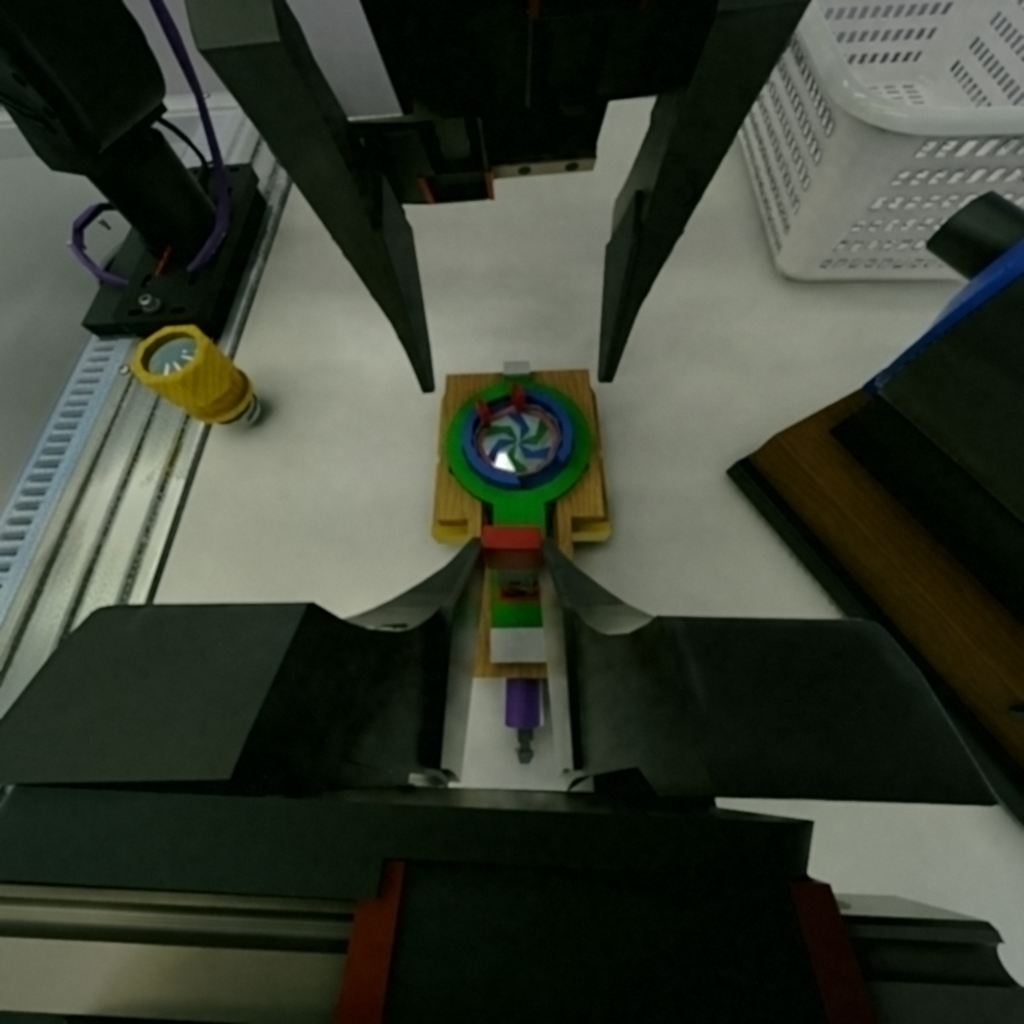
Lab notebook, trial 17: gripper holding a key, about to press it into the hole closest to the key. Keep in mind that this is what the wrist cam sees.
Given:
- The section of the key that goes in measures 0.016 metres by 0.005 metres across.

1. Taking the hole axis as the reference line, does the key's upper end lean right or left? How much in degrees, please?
right, 1.0°
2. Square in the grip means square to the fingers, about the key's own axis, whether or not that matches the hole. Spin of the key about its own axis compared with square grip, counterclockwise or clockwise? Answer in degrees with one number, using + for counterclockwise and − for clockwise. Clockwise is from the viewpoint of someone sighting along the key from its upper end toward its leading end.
0.1
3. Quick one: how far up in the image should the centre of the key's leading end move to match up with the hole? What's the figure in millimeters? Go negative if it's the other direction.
-2
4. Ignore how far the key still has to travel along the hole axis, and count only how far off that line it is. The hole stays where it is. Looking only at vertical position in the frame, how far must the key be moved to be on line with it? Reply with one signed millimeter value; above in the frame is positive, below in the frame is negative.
-2 mm
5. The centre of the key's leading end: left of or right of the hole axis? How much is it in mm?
left, 3 mm
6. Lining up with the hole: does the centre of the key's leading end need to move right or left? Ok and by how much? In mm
right, 3 mm
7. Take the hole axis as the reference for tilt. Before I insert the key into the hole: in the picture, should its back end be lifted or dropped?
Dropped
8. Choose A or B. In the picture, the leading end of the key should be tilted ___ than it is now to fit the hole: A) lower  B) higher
B
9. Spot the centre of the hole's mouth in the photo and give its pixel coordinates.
[520, 590]
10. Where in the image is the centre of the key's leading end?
[514, 585]
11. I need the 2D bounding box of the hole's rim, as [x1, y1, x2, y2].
[502, 583, 538, 597]
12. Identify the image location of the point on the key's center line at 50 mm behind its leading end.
[512, 539]
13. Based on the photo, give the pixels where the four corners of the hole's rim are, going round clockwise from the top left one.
[502, 583], [537, 583], [538, 596], [502, 597]
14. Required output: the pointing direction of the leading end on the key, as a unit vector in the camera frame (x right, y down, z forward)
[0.03, 0.51, 0.86]
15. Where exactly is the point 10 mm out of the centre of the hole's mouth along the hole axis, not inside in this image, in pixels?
[519, 586]
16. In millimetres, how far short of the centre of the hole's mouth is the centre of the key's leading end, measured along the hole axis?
Hard to tell when looking along the axis: probably 0 to 14 mm. A side view would settle it.
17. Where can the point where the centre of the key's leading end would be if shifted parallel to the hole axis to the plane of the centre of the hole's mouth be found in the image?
[515, 586]
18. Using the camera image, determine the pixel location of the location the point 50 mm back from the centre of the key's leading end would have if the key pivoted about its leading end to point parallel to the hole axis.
[509, 561]
